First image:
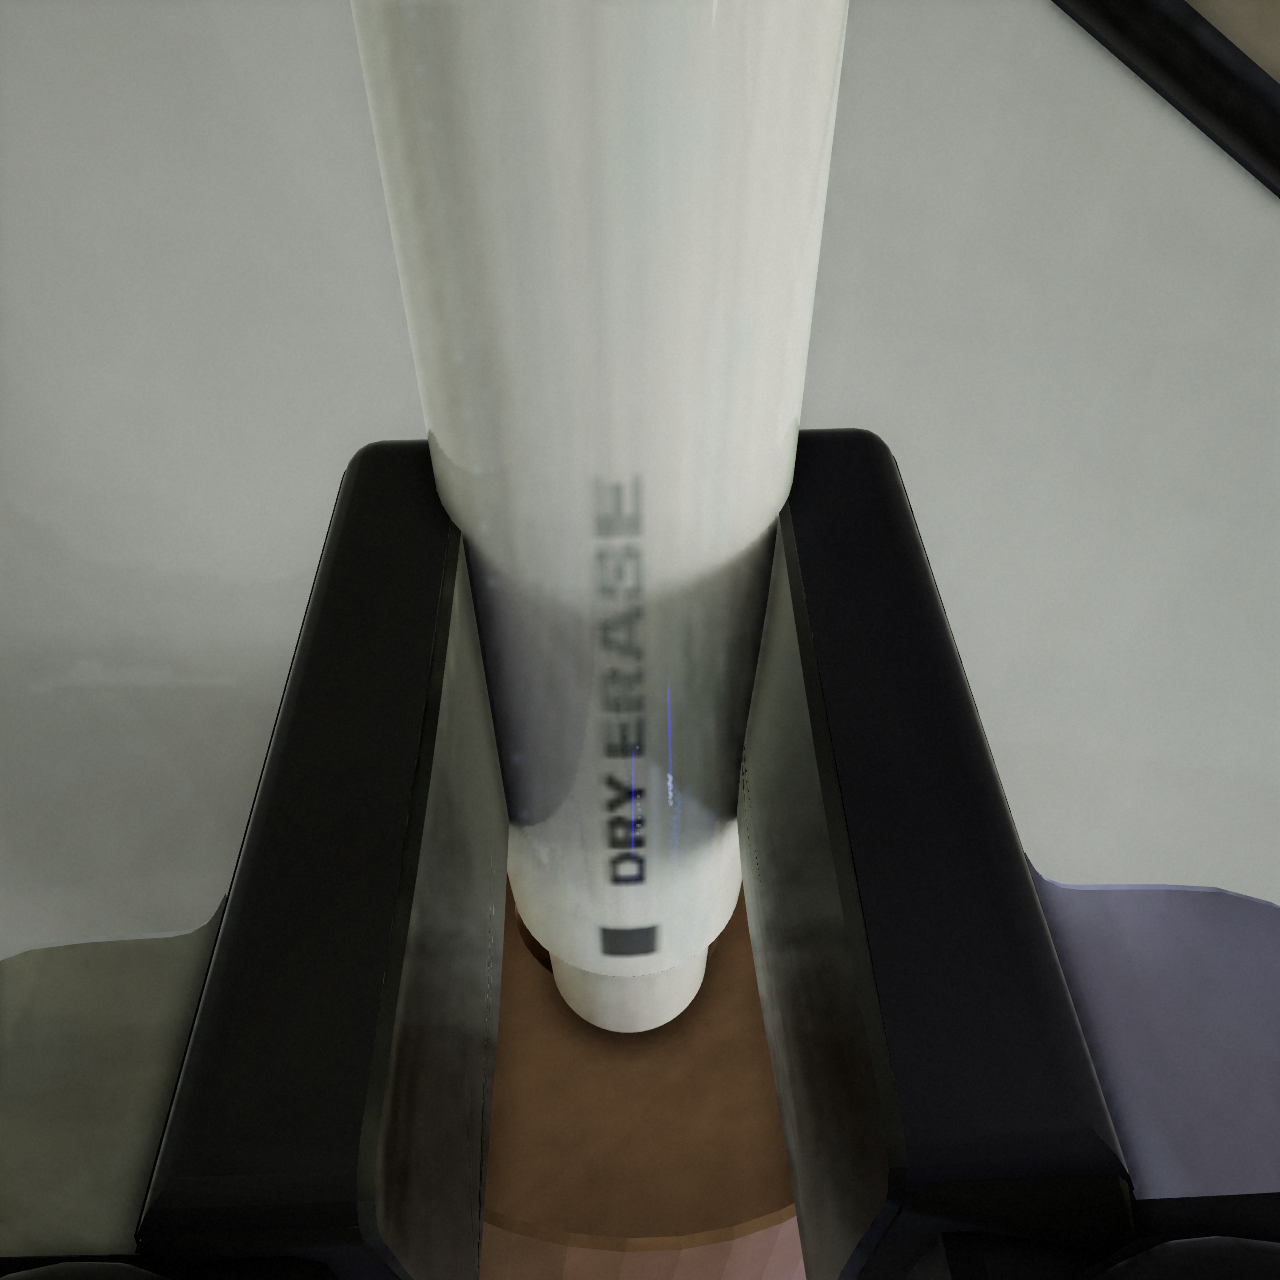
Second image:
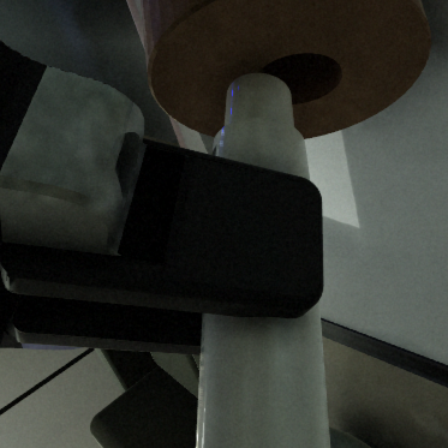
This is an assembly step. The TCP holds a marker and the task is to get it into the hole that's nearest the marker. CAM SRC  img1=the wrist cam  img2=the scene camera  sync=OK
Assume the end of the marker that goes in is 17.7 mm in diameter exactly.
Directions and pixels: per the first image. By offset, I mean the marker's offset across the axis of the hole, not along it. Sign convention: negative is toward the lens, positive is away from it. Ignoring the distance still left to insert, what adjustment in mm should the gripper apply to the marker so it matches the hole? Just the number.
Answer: 9.7
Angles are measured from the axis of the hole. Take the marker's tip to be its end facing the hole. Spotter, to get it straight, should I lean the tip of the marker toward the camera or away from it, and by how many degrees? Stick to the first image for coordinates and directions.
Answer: Toward the camera, 13°
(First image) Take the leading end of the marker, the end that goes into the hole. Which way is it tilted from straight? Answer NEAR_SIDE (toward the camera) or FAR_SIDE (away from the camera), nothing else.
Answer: FAR_SIDE
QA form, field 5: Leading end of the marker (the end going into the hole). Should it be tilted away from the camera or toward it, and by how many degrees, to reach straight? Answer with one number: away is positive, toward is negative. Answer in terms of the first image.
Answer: -13°
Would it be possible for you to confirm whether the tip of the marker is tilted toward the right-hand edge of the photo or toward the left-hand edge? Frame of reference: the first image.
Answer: It is tilted toward the right-hand edge.
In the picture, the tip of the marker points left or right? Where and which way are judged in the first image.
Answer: right
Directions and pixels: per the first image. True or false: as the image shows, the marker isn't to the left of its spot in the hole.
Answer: True
